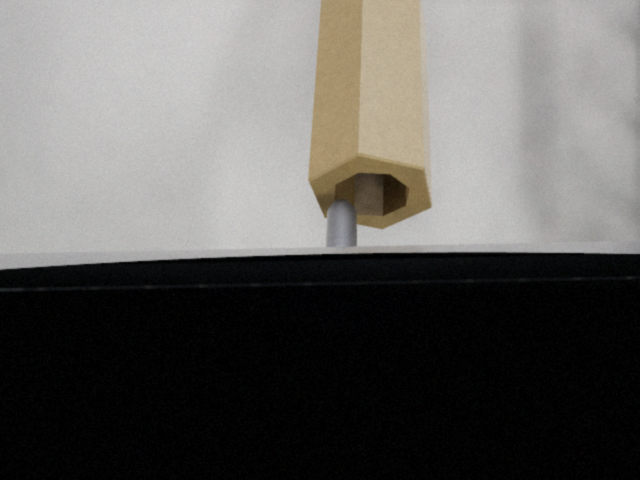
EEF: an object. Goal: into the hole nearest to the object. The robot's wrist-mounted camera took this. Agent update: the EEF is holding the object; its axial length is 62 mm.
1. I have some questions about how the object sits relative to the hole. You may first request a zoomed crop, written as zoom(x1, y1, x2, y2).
zoom(230, 80, 460, 310)
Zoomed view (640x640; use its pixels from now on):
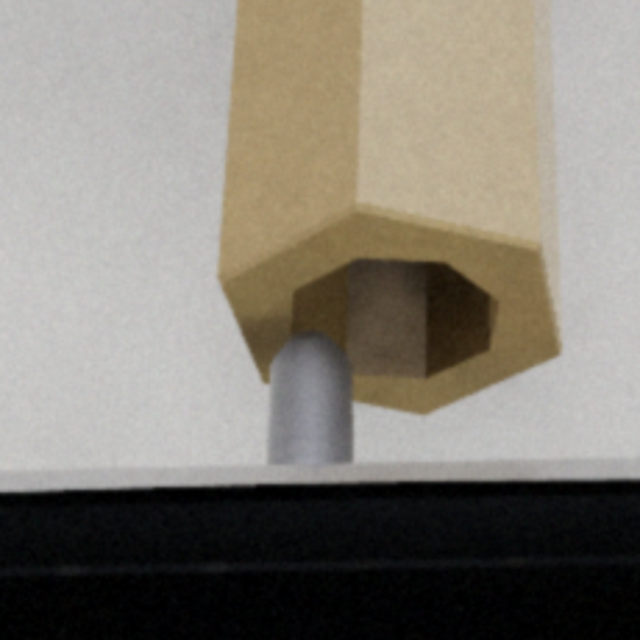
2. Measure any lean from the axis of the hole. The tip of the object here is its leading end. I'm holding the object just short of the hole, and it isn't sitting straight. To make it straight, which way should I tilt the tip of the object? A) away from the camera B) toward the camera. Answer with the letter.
B
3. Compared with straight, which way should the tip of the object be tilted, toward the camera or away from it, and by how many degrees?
Toward the camera, 20°
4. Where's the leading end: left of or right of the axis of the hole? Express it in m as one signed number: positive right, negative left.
-0.006
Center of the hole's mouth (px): x=393, y=320
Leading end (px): x=311, y=348
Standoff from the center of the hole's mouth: 0.003 m
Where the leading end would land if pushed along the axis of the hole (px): x=313, y=318
